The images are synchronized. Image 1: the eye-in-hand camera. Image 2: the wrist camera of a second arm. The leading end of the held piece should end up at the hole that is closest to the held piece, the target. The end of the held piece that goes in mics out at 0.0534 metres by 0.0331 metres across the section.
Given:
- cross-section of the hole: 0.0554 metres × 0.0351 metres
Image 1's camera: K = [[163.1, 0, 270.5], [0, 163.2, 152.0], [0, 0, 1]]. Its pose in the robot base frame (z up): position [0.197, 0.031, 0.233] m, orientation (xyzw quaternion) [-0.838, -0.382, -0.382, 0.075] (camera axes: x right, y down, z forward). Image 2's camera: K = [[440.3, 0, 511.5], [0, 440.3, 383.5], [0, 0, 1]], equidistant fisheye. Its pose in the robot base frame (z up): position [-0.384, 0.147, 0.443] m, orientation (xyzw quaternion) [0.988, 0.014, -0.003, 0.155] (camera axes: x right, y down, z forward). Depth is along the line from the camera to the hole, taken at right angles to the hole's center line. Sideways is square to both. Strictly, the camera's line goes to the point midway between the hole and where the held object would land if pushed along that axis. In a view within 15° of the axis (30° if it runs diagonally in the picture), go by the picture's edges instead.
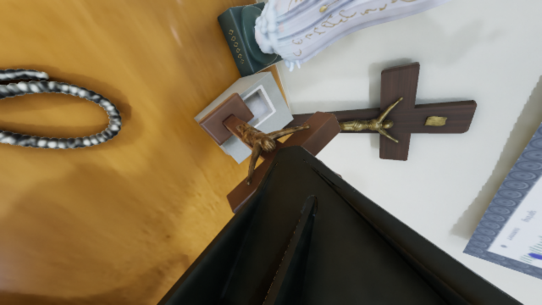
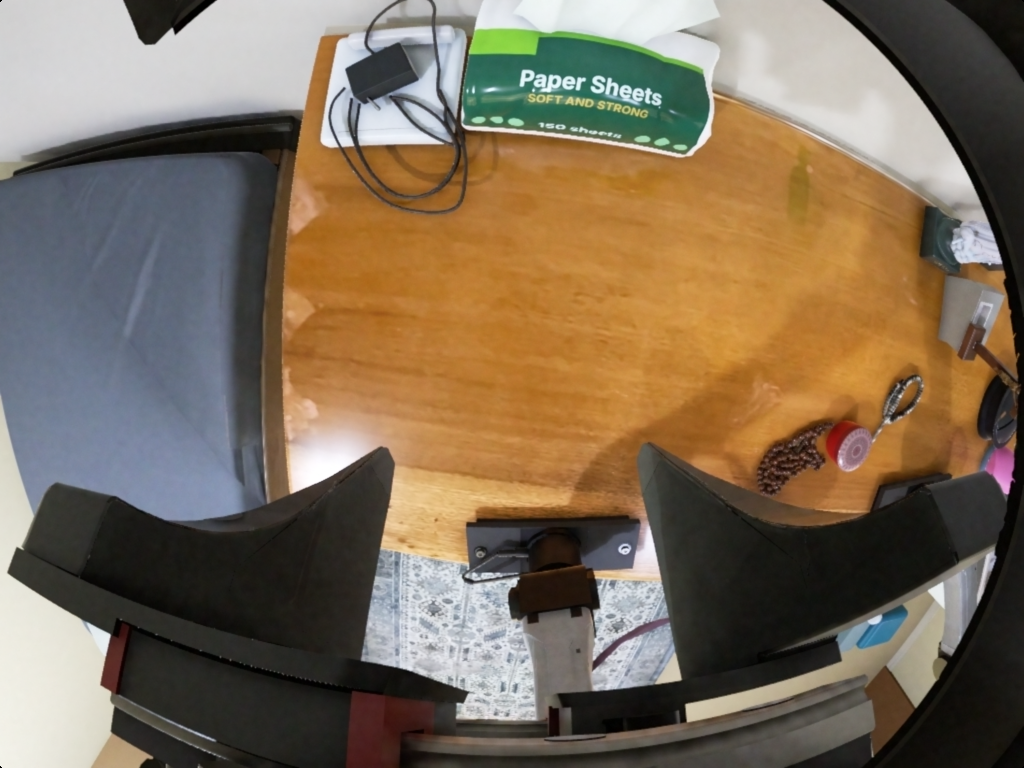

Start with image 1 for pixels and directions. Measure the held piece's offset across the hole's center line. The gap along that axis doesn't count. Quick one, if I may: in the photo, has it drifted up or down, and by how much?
Down, 21 mm
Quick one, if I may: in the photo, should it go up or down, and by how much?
Up, 21 mm
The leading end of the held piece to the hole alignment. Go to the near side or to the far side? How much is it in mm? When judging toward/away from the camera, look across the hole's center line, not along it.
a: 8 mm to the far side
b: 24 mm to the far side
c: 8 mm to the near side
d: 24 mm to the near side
b
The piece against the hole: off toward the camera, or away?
toward the camera
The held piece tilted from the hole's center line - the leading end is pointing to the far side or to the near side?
far side
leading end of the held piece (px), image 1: (225,118)
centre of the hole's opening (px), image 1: (250,113)
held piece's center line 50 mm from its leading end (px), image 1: (237,125)
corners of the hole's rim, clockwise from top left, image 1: (223,115), (260,87), (273,111), (240,137)
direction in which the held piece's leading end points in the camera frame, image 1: [-0.45, -0.30, 0.84]
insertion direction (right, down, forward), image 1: [-0.46, -0.36, 0.81]
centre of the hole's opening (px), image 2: (979,322)
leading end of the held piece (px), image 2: (969,340)
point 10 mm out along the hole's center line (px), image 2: (983,326)
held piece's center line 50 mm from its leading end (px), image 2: (989,359)
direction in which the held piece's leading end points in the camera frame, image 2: [0.11, -0.58, 0.81]
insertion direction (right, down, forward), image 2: [0.05, -0.60, 0.80]
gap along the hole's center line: 3 mm
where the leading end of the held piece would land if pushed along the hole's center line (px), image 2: (967,338)
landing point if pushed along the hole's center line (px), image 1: (225,117)
